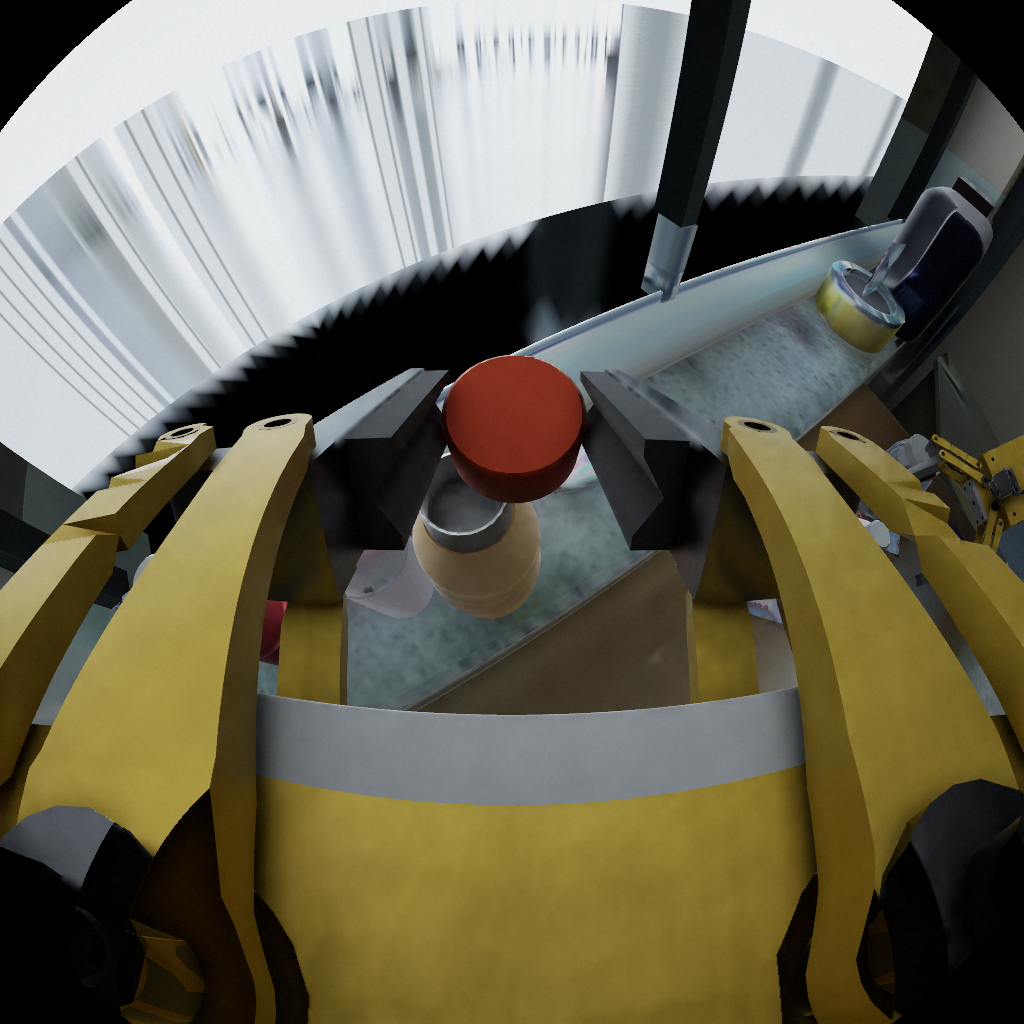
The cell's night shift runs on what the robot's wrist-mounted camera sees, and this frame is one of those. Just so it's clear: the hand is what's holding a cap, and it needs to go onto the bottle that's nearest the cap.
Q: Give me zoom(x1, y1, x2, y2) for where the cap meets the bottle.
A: zoom(340, 290, 630, 580)
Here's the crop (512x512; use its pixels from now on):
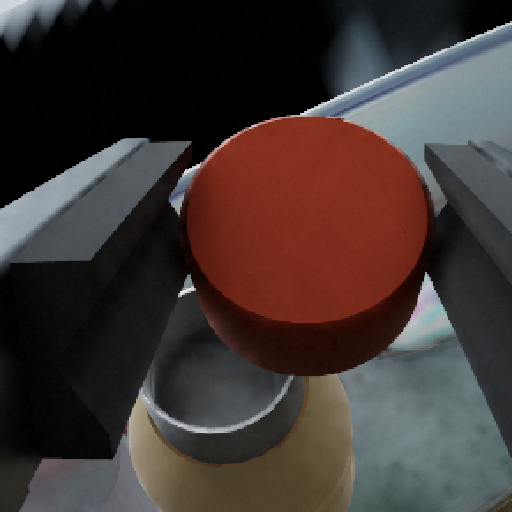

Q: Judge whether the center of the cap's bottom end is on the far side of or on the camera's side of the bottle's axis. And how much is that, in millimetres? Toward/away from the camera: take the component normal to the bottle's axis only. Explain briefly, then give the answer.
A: Leading end at (308, 268), bottle at (215, 355)
Gap along the axis ≈ 27.8 mm
Pushed straight on, it lands at (311, 338)
Its miss has a component of 0.6 px away from the camera
Scale that way ≈ 4.33 px/mm
Offset = 0.6 / 4.33 = 0.1 mm
Answer: Far side, 0.1 mm

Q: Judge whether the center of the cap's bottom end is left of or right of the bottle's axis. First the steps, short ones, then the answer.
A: Leading end at (308, 268), bottle at (215, 355)
Gap along the axis ≈ 27.8 mm
Pushed straight on, it lands at (311, 338)
Its miss has a component of 97.4 px right
Scale that way ≈ 4.82 px/mm
Offset = 97.4 / 4.82 = 20.2 mm
Answer: Right

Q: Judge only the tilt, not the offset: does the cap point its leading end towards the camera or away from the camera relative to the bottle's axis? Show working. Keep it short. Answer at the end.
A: Leading end at (308, 268)
20 mm back along its center line: (307, 211)
If it were straight, that would be at (305, 201)
The difference has a component of 9.8 px towards the camera
At about 5.26 px/mm, that's 9.8 / 5.26 = 1.9 mm
Its top leans asin(1.9 / 20) = 5° that way, so its leading end points away from the camera
Answer: Away
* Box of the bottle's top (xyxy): [131, 281, 301, 437]
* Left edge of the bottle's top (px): (131, 370)
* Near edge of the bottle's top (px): (227, 436)
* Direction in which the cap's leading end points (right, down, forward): [0.02, 0.29, 0.96]
